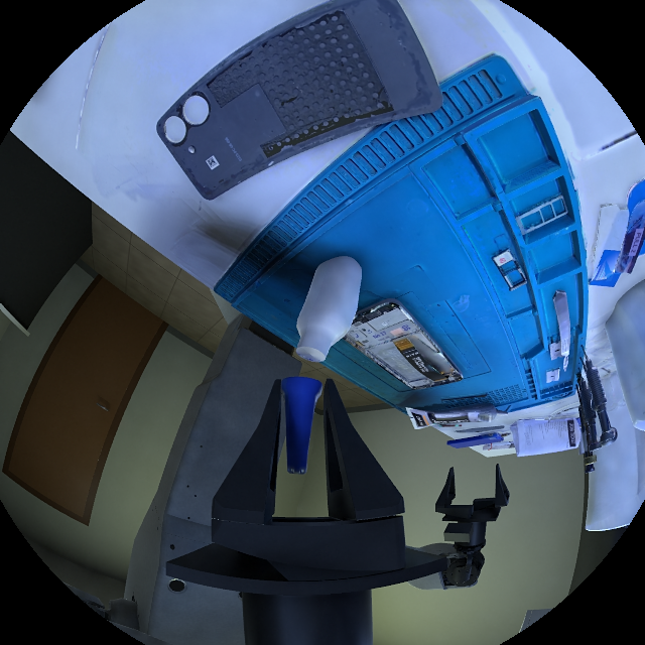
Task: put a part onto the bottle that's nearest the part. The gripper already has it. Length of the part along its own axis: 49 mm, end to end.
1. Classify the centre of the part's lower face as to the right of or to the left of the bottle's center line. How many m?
0.000 m
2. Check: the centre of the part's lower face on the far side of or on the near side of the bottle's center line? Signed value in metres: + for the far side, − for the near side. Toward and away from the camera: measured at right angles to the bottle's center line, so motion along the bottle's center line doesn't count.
0.000
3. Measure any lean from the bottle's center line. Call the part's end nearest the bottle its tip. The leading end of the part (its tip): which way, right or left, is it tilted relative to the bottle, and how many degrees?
Left, 11°
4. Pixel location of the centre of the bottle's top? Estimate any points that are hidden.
(310, 354)
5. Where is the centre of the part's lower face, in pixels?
(302, 383)
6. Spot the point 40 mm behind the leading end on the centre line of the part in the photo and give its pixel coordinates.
(296, 456)
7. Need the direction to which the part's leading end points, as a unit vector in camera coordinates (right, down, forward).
[0.04, -0.85, 0.53]
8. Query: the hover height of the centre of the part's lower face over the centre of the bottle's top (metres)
0.019 m
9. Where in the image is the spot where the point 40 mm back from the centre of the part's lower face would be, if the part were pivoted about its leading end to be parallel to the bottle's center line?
(282, 453)
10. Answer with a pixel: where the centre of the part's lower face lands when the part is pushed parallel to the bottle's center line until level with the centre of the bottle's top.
(310, 354)
